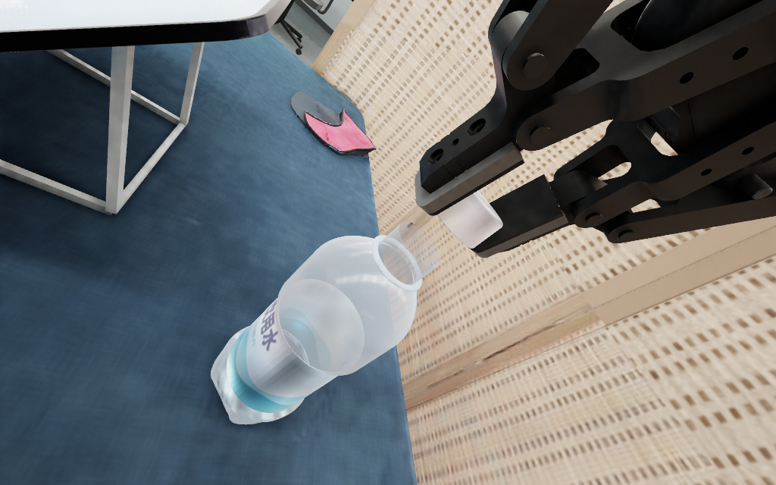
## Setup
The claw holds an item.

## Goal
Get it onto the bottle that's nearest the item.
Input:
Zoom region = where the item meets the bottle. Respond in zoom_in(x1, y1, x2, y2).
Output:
zoom_in(340, 150, 530, 340)
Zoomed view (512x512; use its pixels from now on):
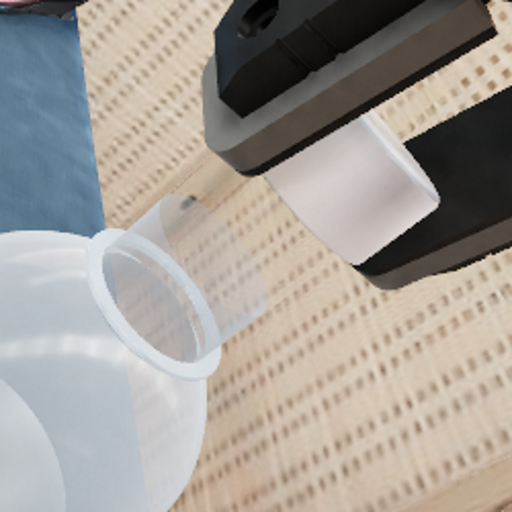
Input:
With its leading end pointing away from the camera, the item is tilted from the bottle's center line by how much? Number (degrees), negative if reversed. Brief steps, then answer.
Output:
If it were straight, the item would be seen about 74° from end-on
It's seen about 79° from end-on
Its back end leans 79 - 74 = 5° farther from the camera, so its leading end points closer to the camera
Answer: -5
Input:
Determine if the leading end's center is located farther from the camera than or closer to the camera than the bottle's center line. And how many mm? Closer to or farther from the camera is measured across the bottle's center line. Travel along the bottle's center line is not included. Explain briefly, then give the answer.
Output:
Leading end at [297, 187], bottle at [158, 299]
Gap along the axis ≈ 31.6 mm
Pushed straight on, it lands at [157, 301]
Its miss has a component of 1.7 px closer to the camera
Scale that way ≈ 2.77 px/mm
Offset = 1.7 / 2.77 = 0.6 mm
Answer: 0.6 mm closer
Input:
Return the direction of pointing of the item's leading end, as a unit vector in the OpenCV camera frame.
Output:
[-0.70, 0.60, 0.38]
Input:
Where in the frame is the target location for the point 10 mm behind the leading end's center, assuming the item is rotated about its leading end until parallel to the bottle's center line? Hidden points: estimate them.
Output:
[348, 145]
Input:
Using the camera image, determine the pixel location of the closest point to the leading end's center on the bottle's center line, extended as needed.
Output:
[297, 185]
